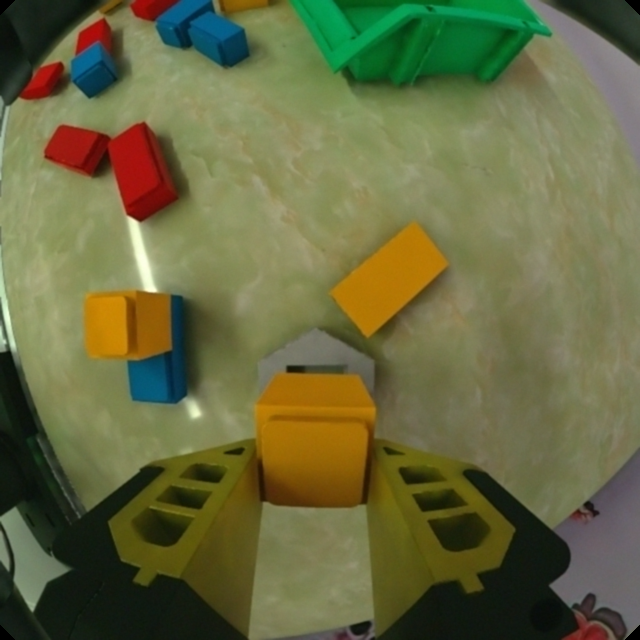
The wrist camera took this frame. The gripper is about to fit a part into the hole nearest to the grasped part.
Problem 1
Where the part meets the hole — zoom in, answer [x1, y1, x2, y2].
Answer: [220, 330, 400, 510]
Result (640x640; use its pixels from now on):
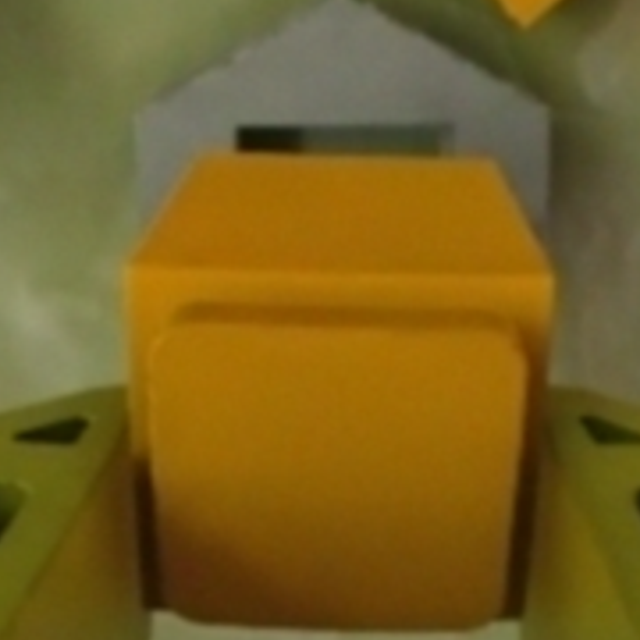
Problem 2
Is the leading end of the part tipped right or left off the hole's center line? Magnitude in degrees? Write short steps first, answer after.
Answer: Leading end at [342, 295]
30 mm back along its center line: [337, 416]
If it were straight, that would be at [359, 411]
The difference has a component of 21.8 px left
At about 12.02 px/mm, that's 21.8 / 12.02 = 1.8 mm
Its back end leans asin(1.8 / 30) = 3° that way, so its leading end points right
Answer: right, 3 degrees
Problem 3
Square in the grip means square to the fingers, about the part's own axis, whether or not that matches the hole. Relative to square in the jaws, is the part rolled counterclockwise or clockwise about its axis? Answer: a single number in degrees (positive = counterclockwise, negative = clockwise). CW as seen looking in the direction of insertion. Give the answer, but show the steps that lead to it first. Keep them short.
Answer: Across its leading end, its midline runs from [199, 289] to [486, 297]
Square in the fingers, that would run from [199, 292] to [486, 293]
So it's rolled about 1° clockwise
Answer: -1
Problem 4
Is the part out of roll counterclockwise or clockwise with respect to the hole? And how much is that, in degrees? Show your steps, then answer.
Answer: Across its leading end, its midline runs from [199, 289] to [486, 297]
Matched to the hole, that would run from [199, 293] to [486, 292]
So it's rolled about 2° clockwise
Answer: clockwise, 2 degrees
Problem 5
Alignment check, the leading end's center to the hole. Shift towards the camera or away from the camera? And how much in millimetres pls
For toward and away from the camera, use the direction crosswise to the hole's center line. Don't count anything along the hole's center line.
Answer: away, 5.4 mm
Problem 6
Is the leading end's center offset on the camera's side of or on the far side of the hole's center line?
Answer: camera's side
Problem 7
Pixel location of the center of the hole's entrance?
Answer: [345, 231]
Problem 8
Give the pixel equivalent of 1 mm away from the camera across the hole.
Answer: 6.4
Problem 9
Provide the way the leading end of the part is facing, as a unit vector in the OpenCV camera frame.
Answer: [0.00, -0.05, 1.00]
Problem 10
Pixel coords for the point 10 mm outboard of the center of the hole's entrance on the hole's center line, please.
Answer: [349, 250]
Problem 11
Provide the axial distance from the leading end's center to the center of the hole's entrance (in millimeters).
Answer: 43.8 mm
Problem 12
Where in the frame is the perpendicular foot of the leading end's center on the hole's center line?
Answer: [364, 337]
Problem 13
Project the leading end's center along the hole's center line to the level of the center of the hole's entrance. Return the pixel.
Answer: [329, 198]
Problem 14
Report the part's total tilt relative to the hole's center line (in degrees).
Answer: 3 degrees
